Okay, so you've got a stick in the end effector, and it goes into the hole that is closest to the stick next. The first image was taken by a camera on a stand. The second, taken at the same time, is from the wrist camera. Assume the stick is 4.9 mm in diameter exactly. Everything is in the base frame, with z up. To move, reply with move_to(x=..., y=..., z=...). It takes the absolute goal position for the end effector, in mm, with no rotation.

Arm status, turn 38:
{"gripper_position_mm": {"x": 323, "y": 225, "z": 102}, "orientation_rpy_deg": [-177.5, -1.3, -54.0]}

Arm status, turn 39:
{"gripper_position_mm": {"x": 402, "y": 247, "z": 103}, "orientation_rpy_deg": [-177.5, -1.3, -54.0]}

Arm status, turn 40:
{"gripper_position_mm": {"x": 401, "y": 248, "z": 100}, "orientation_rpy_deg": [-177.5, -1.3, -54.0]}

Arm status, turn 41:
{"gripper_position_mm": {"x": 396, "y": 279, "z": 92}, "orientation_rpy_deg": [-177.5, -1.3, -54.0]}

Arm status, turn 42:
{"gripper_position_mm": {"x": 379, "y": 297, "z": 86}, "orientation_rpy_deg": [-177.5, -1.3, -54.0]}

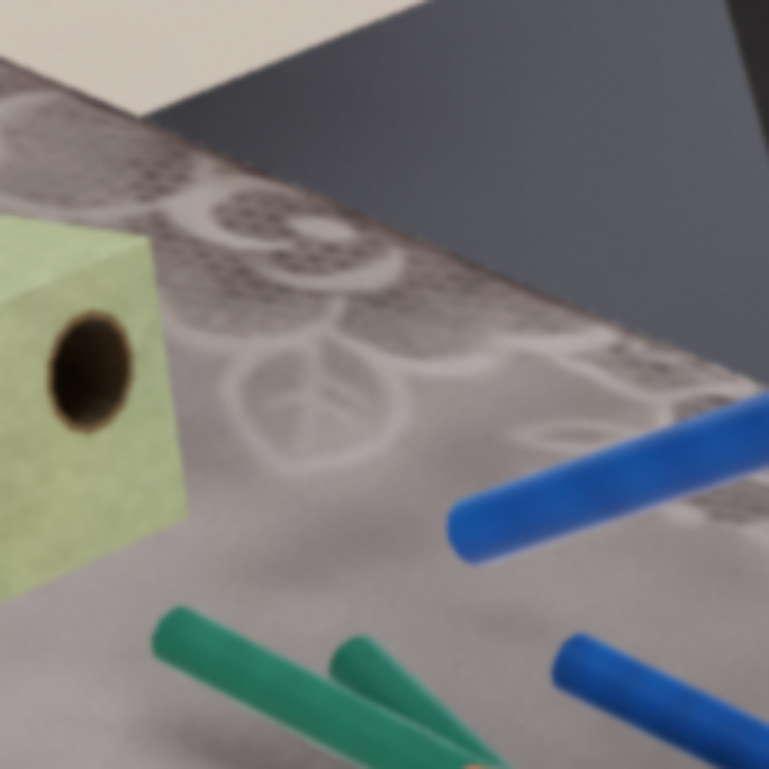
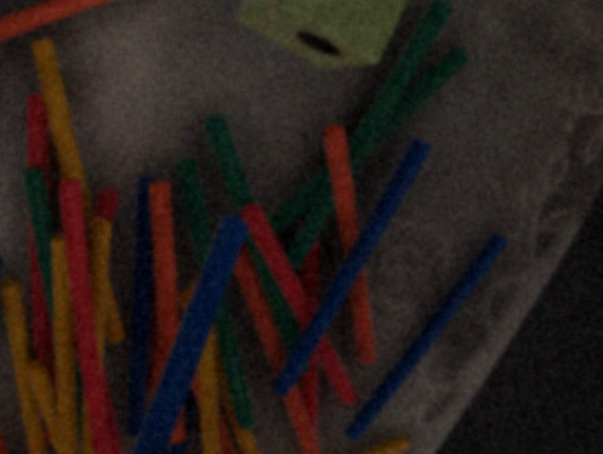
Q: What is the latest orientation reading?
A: [-177.5, -1.3, -54.0]

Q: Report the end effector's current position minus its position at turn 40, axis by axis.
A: {"x": -22, "y": 49, "z": -14}

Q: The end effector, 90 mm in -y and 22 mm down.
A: move_to(x=379, y=207, z=64)
